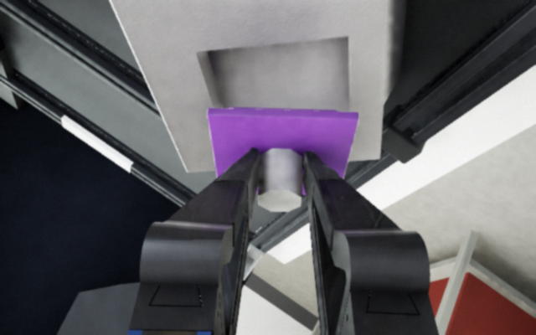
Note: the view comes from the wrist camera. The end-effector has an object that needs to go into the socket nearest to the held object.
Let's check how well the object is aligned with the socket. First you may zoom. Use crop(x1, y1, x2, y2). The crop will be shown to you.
crop(100, 0, 430, 330)
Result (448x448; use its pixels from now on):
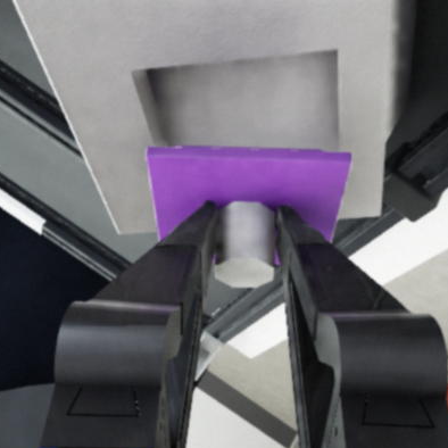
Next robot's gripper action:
Swing the object's rear end 5° towards the camera, pivoting on its leading end. Roll it 9° counterclockwise, as seen from its rear end. Move the object 5.6 mm towards the camera. Then push it straight in.
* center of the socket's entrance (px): [246, 137]
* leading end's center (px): [246, 190]
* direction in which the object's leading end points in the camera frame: [0.03, -0.83, 0.55]
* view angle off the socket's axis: 43°
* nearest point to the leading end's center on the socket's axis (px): [245, 177]
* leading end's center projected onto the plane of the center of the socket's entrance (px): [246, 151]
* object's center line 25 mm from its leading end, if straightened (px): [245, 259]
